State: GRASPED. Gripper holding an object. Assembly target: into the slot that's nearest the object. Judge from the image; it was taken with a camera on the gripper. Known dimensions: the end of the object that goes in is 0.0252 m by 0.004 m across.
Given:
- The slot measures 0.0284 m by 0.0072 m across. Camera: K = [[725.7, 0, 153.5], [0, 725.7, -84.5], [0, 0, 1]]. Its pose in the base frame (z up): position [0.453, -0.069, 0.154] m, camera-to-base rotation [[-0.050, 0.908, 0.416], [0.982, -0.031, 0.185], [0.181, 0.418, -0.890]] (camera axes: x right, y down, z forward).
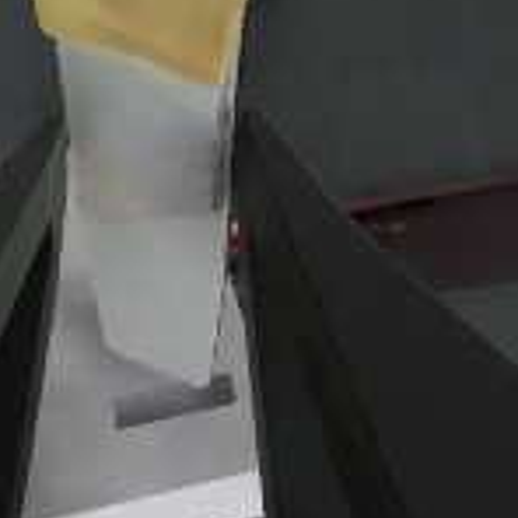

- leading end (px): (155, 360)
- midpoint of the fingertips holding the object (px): (151, 145)
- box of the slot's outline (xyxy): [112, 372, 237, 430]
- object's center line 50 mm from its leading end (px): (154, 253)
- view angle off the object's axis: 19 degrees
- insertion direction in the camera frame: [0.06, 0.90, 0.43]
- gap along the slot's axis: 15.1 mm
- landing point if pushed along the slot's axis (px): (159, 401)
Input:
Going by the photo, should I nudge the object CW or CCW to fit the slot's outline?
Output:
Nudge it 33° CCW.
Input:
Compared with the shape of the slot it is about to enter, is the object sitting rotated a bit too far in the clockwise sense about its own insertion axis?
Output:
Yes
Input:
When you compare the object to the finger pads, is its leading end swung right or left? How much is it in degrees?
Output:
right, 1 degree
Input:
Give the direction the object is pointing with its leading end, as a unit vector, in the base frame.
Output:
[0.97, 0.10, -0.24]
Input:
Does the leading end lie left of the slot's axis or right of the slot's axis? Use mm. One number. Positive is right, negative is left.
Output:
-3.5
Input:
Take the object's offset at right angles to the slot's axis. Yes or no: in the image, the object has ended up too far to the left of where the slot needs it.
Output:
Yes
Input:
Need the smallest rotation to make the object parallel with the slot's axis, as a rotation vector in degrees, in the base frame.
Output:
[1, -14, 0]
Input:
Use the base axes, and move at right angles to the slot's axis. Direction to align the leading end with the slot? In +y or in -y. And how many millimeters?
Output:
+y, 3.5 mm
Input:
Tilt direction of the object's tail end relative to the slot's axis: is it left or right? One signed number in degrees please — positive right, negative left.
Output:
2
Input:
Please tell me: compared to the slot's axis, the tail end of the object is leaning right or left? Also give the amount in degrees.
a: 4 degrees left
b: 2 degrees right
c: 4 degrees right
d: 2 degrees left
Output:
b
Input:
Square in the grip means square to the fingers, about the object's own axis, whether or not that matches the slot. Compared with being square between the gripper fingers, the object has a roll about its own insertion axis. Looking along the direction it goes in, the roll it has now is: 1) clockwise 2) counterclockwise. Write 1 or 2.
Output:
1
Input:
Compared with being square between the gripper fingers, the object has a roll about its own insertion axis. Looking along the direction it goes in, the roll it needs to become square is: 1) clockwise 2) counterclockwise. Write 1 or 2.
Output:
2
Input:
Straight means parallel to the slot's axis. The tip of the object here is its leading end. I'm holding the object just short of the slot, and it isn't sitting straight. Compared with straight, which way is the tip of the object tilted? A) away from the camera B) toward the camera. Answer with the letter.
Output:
A
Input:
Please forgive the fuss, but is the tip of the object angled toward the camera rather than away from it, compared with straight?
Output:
No
